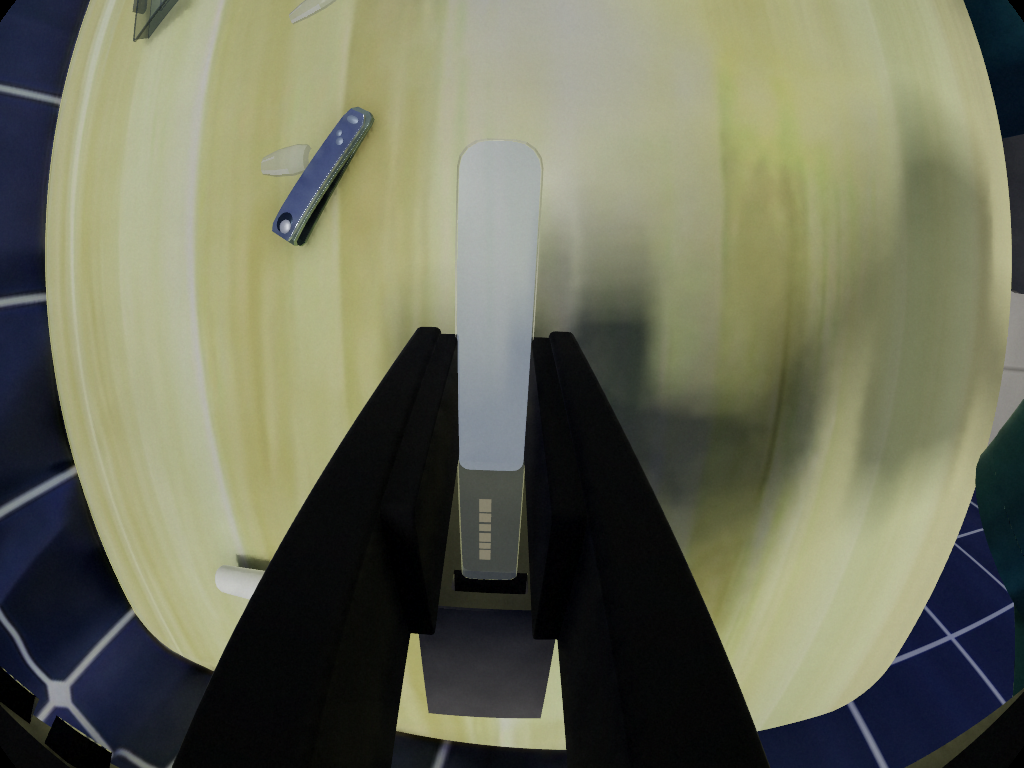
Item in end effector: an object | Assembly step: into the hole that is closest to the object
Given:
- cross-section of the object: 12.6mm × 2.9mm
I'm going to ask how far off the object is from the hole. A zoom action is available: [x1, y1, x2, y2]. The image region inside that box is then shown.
[320, 370, 610, 660]
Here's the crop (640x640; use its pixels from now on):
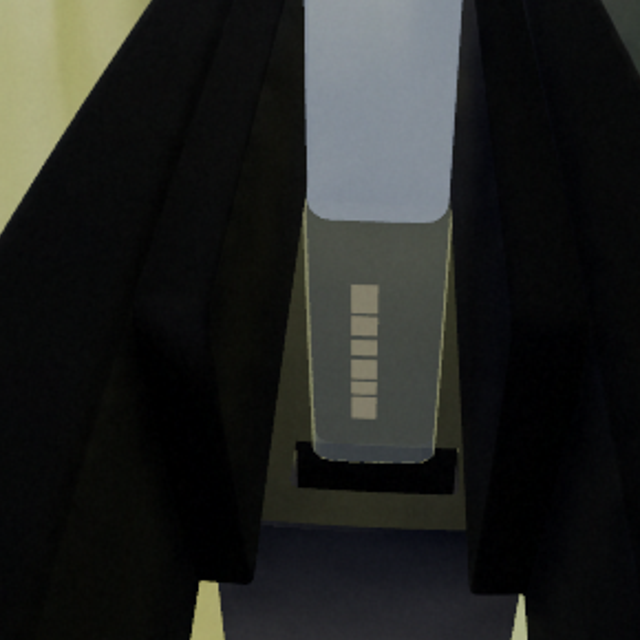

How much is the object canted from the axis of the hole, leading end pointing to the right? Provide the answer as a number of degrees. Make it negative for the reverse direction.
1

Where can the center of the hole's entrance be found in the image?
[375, 468]

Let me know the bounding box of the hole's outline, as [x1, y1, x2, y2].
[288, 440, 460, 495]

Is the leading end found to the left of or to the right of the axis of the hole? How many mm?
Left, 0.3 mm

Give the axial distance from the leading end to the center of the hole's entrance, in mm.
0.7 mm

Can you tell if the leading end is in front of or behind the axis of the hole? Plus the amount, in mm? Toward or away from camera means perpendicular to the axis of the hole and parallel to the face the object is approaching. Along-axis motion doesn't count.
Behind, 1.6 mm

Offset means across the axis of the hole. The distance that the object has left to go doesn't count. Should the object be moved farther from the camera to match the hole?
No

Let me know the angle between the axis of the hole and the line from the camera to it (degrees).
50°

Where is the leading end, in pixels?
[373, 454]

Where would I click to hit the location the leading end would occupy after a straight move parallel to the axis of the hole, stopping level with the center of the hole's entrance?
[373, 459]

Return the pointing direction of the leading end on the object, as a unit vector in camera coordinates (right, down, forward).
[-0.04, 0.91, 0.42]

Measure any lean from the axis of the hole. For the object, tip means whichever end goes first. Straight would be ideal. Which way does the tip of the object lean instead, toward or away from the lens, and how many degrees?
Away from the lens, 11°

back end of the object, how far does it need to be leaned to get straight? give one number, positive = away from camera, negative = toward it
+11°

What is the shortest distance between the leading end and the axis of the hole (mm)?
1.6 mm

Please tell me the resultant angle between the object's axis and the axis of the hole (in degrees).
11°
